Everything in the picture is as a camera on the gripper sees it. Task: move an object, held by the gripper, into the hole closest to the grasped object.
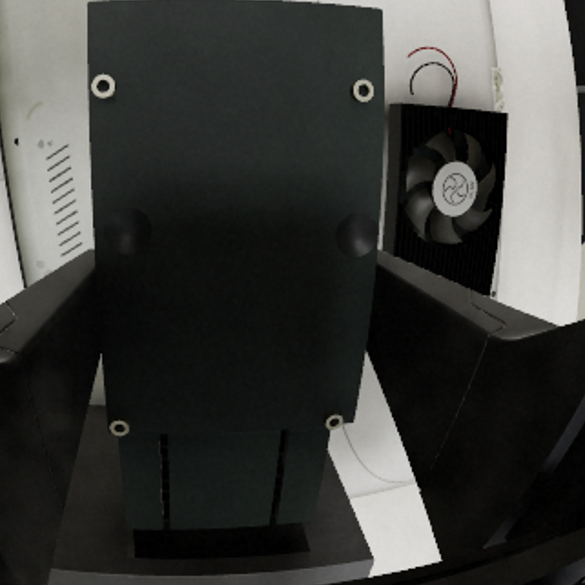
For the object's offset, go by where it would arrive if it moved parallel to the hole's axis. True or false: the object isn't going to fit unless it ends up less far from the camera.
True
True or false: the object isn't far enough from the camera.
False
